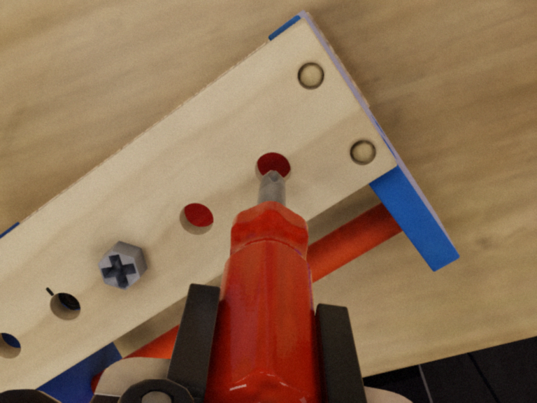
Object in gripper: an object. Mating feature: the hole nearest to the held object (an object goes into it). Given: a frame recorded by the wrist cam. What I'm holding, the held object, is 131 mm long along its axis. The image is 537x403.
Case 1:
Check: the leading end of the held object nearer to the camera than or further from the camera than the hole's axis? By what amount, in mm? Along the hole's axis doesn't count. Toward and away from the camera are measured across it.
1.1 mm nearer
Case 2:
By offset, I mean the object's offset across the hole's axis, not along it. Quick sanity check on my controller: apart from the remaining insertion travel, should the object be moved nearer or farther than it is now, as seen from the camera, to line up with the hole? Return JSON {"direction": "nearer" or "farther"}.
{"direction": "farther"}
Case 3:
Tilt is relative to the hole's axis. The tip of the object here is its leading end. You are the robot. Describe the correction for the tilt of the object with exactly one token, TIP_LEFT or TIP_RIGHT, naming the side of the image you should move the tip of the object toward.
TIP_RIGHT
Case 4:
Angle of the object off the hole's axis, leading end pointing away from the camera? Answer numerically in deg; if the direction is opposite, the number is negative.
-4
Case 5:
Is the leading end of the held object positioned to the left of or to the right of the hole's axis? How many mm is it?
0.6 mm right
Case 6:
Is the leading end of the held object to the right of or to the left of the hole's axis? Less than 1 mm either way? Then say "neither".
neither
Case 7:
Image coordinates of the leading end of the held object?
(272, 174)
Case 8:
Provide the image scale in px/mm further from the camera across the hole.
2.3
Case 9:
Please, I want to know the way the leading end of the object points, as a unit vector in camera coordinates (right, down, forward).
[0.03, -0.41, 0.91]
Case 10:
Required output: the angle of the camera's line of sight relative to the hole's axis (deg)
17
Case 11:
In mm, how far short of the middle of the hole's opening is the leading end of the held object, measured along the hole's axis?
9.4 mm
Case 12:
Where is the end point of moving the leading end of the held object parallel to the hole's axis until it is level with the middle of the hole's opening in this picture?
(274, 167)
